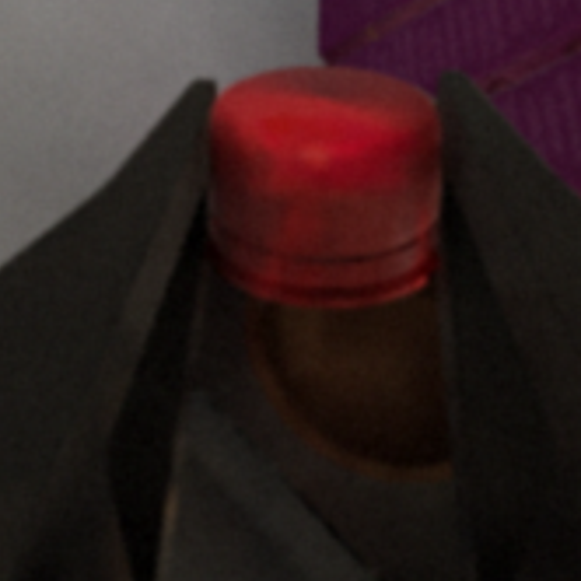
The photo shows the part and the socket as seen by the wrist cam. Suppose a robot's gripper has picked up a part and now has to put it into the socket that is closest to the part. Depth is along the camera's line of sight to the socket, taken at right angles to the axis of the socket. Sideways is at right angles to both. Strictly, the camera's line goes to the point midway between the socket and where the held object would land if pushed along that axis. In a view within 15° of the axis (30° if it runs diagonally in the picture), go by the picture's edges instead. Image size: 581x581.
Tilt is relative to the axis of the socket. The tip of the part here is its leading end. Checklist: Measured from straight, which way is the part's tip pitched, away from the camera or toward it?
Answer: The tip is pitched 20° toward the camera.
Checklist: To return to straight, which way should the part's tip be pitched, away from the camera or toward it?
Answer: The tip should be pitched 20° away from the camera.
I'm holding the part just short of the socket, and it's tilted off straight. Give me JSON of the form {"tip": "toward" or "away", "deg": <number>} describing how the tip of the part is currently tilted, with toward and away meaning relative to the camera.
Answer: {"tip": "toward", "deg": 20}
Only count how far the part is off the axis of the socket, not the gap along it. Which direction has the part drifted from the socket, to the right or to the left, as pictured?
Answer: It has drifted to the left.
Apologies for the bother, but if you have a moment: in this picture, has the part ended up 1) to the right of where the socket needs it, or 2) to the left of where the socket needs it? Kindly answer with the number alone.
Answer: 2
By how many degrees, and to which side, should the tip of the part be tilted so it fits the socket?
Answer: 20° to the left
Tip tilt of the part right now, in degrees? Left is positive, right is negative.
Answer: -20°
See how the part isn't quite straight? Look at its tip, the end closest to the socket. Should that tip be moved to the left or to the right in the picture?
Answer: Left
